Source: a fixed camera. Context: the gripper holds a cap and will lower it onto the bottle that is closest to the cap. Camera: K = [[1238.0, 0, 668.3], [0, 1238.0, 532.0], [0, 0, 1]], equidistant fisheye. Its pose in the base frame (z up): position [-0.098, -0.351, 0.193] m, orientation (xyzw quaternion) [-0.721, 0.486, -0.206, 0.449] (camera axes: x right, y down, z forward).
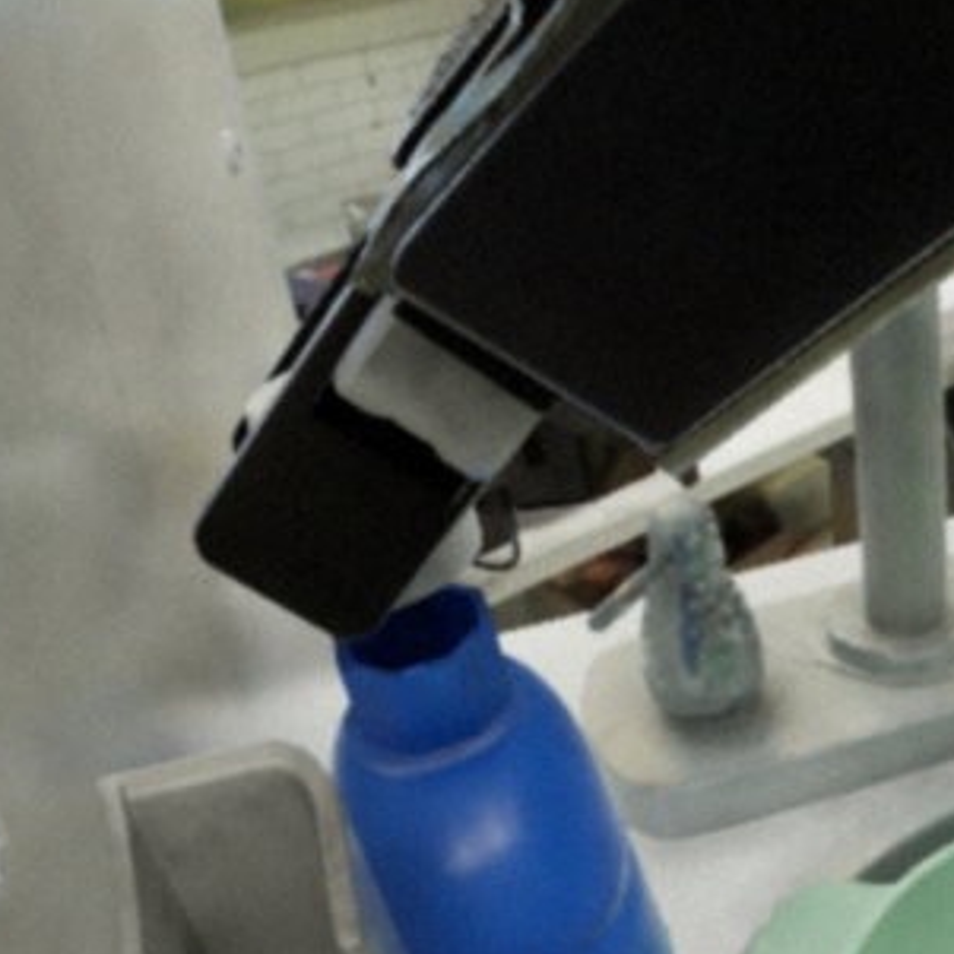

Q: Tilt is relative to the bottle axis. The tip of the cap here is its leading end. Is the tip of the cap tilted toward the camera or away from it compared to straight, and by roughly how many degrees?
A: Toward the camera, 3°
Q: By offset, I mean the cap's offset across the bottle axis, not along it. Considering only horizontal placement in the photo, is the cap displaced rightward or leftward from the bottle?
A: It's displaced leftward.
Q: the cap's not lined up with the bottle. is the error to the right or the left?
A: to the left
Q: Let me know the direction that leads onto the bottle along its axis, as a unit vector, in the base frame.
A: [0.00, 0.00, -1.00]
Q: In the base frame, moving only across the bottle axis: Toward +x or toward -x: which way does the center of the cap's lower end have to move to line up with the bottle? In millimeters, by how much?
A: -x, 3.0 mm
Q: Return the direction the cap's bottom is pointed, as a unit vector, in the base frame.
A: [-0.04, -0.04, -1.00]
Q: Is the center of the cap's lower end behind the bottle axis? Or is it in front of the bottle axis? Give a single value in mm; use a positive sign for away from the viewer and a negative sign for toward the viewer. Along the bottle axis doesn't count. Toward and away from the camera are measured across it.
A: +6.0
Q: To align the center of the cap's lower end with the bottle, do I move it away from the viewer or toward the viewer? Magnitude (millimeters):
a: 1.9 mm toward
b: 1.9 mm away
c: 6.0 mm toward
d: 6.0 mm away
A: c
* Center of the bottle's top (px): [411, 626]
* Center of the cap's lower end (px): [379, 566]
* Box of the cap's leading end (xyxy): [278, 514, 483, 624]
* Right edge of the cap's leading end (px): [481, 535]
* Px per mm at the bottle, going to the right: 8.6
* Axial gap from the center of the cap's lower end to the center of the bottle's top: 5.6 mm
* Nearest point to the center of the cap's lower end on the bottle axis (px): [399, 587]
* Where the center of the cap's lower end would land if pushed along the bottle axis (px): [391, 604]
